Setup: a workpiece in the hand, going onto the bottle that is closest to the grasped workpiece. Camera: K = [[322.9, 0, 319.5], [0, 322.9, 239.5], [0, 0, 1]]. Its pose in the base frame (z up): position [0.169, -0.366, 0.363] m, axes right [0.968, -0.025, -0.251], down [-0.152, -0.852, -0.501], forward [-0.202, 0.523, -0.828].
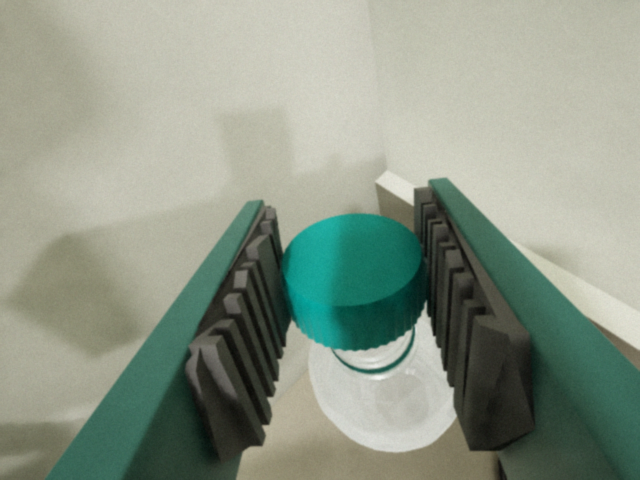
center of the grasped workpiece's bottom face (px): (354, 290)
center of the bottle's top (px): (364, 316)
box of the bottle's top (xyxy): [321, 275, 411, 363]
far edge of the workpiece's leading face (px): (333, 251)
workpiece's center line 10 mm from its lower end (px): (350, 259)
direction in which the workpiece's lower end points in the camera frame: [0.16, 0.78, 0.61]
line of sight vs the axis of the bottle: 19°
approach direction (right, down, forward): [0.25, 0.50, 0.83]
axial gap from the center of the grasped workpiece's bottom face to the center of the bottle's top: 28 mm
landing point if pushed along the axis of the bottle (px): (369, 324)
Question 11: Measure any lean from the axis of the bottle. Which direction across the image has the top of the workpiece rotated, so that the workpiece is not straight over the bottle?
Right
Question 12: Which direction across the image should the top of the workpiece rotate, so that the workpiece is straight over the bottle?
Left
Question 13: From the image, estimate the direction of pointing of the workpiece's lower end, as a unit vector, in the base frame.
[-0.08, -0.35, -0.93]
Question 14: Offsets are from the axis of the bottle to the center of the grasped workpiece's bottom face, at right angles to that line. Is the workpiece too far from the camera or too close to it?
Too close to the camera, by 3 mm.
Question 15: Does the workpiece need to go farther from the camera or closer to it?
Farther from the camera, by 3 mm.
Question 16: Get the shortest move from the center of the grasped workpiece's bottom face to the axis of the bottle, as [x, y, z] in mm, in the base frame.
[-1.2, 2.7, 0.0]
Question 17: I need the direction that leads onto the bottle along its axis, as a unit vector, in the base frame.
[0.00, 0.00, -1.00]
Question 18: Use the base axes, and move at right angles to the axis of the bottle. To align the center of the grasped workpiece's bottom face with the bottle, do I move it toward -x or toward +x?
-x
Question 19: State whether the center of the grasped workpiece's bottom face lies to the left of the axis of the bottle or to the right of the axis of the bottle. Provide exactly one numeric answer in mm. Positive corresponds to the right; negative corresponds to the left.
0
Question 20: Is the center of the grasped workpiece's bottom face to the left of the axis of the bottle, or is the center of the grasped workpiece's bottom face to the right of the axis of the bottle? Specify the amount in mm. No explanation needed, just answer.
0 mm
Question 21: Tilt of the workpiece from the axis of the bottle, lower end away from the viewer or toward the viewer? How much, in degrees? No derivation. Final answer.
18° toward
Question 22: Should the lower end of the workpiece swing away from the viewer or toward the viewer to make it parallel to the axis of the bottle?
away
